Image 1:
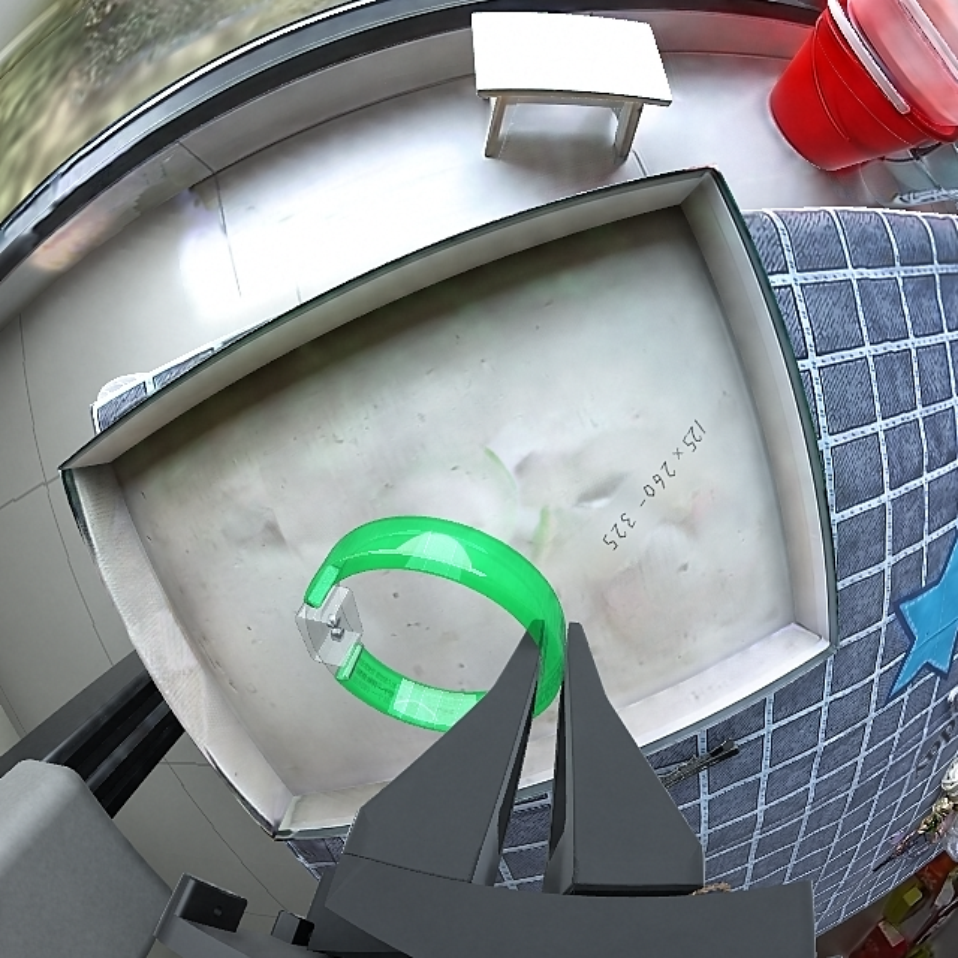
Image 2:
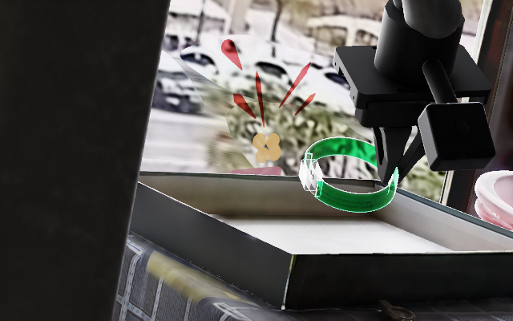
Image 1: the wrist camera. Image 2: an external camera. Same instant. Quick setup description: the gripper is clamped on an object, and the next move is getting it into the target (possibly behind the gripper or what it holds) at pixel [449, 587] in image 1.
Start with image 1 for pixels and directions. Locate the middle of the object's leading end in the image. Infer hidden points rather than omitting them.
x=439, y=624
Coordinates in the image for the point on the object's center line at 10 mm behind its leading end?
x=430, y=651
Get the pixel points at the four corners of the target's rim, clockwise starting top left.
x=59, y=468, x=713, y=168, x=840, y=647, x=275, y=838
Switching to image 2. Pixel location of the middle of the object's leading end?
x=348, y=181
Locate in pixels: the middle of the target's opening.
x=342, y=211
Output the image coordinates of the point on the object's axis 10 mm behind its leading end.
x=350, y=171
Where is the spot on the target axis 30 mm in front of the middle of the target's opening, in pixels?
x=350, y=174
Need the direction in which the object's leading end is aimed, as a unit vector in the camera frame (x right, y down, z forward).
[-0.12, 0.81, 0.57]
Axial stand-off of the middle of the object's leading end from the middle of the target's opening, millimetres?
24.2 mm
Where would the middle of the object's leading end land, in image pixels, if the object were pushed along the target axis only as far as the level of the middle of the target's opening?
x=341, y=212
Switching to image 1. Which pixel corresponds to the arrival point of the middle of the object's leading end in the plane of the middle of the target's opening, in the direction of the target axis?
x=445, y=592
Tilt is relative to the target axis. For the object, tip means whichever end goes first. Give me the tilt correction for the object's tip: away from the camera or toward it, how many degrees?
Away from the camera, 24.7°
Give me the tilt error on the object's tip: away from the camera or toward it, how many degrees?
Toward the camera, 24.7°
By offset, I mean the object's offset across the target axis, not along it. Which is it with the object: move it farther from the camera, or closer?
Move it closer to the camera, 2.2 mm.
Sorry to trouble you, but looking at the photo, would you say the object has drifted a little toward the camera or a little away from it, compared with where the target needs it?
away
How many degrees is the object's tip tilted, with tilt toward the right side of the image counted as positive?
6.2°
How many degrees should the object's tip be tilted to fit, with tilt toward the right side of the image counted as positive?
-6.2°
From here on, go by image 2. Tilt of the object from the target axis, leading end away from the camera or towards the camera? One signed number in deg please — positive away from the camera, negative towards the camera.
25.4
